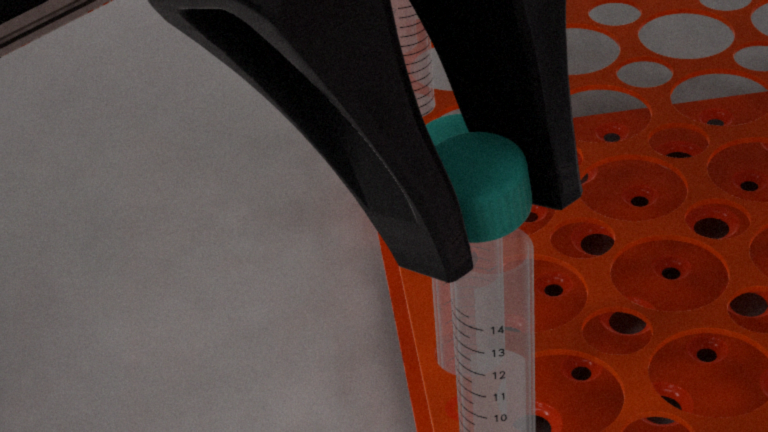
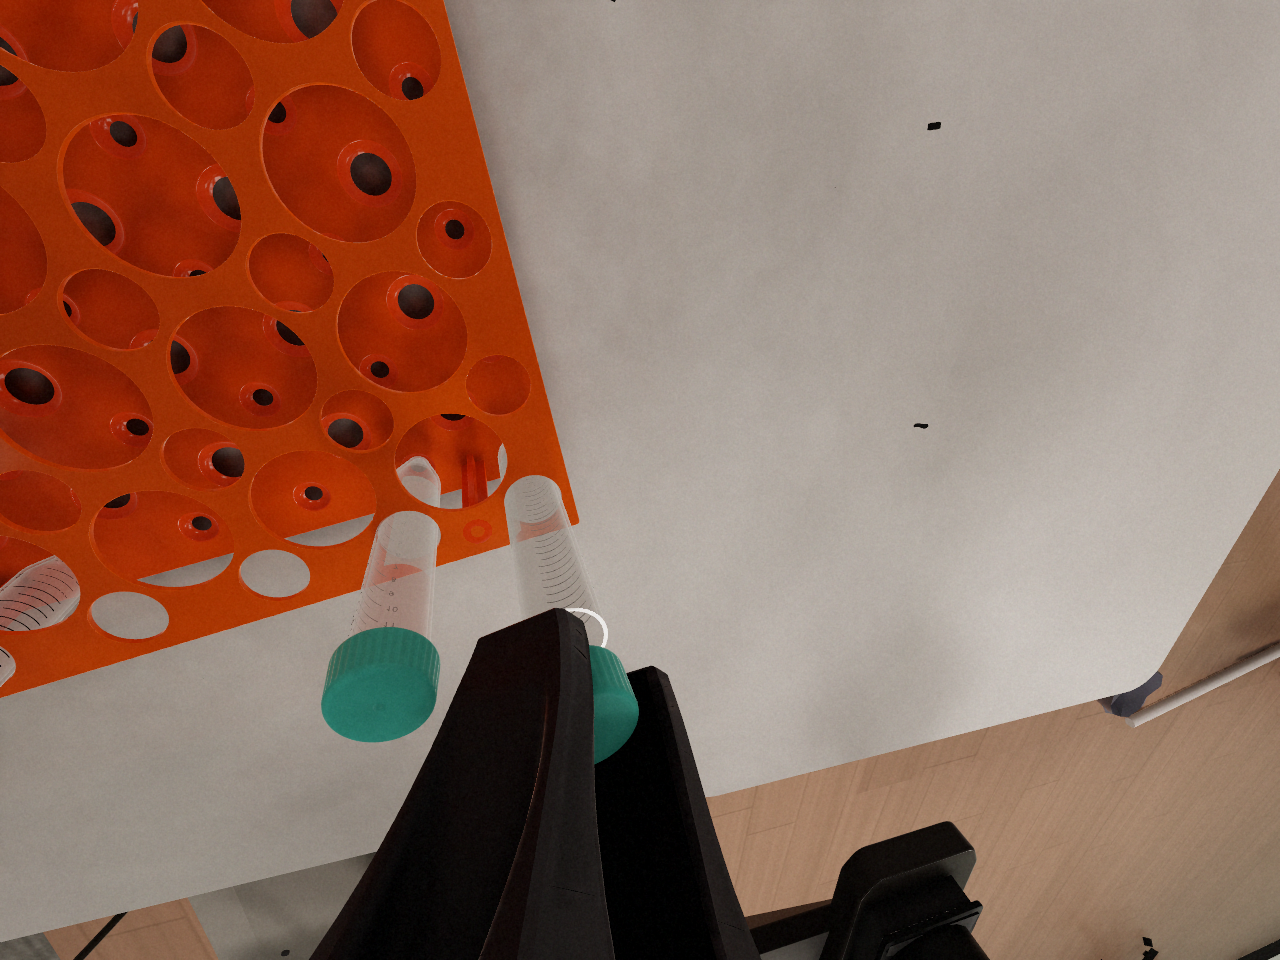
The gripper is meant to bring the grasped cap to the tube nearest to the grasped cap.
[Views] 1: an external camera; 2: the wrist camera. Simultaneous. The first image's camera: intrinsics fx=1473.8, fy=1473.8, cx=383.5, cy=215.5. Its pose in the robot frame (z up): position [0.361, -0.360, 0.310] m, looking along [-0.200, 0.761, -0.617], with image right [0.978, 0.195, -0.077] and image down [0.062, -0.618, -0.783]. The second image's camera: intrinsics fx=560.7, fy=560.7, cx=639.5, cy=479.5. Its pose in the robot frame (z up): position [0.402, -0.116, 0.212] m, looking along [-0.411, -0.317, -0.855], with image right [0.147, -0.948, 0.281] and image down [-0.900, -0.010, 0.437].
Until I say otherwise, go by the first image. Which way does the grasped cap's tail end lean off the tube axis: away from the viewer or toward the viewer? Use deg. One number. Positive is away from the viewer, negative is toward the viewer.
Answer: -5
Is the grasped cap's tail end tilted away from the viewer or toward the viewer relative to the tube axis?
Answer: Toward
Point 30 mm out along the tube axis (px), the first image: [485, 123]
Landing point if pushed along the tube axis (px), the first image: [479, 244]
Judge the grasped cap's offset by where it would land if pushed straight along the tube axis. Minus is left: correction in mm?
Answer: 2.2 mm
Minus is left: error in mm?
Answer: -2.2 mm
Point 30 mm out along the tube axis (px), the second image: [600, 770]
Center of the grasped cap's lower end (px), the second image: [570, 687]
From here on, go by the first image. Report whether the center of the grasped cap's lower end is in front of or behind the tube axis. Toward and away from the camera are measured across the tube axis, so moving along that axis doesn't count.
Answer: Behind
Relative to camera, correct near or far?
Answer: Near
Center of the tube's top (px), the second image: [567, 641]
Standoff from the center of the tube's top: 1.00 cm
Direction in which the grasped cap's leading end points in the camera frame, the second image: [-0.37, -0.46, 0.81]
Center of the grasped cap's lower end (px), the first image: [477, 205]
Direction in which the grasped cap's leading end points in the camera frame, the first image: [0.12, 0.72, 0.68]
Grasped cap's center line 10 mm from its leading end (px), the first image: [473, 166]
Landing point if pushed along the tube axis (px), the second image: [561, 650]
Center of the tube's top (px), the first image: [490, 248]
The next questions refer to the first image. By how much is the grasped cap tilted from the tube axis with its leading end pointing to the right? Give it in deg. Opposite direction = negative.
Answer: 2
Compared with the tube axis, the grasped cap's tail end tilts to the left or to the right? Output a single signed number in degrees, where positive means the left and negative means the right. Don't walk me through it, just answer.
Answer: 2
